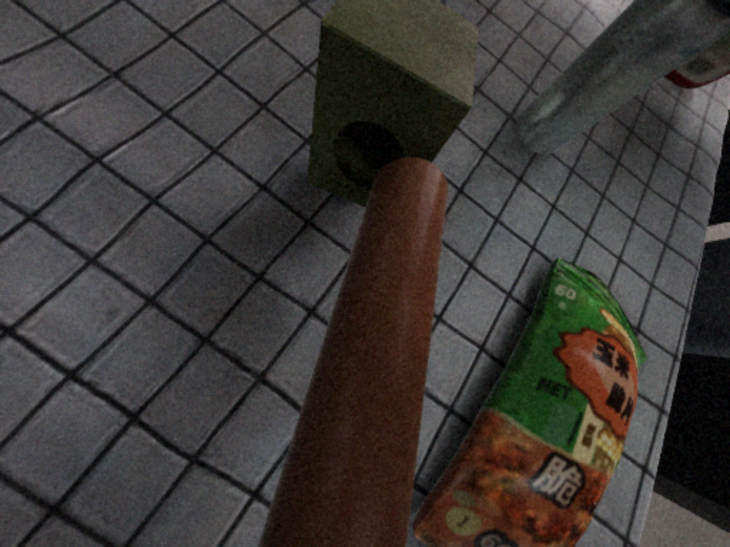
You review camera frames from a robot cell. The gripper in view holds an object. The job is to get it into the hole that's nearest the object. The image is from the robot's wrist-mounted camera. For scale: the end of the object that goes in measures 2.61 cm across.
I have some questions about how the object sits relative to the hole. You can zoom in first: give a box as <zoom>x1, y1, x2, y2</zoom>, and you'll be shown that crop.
<zoom>200, 0, 640, 440</zoom>
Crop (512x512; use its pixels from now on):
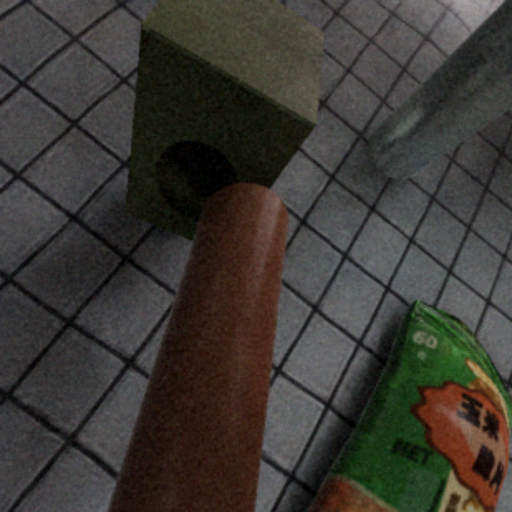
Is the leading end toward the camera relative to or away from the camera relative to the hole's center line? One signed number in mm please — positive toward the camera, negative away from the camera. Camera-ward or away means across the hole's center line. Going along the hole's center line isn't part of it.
6.3
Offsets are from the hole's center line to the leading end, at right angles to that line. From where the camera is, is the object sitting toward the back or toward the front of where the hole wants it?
front
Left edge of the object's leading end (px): [203, 207]
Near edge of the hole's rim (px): [203, 142]
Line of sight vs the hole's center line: 39 deg
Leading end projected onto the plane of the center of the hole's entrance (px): [251, 186]
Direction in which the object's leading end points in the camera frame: [0.24, -0.88, 0.41]
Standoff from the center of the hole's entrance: 15.5 mm
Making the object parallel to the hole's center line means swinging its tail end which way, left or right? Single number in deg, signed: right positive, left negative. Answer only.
0
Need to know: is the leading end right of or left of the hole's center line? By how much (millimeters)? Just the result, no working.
Right, 18.4 mm
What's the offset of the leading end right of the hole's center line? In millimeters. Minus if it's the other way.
18.4
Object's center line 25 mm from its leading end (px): [229, 287]
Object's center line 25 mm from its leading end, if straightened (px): [228, 287]
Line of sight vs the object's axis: 43 deg
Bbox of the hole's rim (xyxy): [155, 140, 237, 219]
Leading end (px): [244, 220]
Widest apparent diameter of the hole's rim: 88 px
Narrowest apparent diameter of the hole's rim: 73 px
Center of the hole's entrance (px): [195, 185]
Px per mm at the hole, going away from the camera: 2.5
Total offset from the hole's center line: 19.5 mm
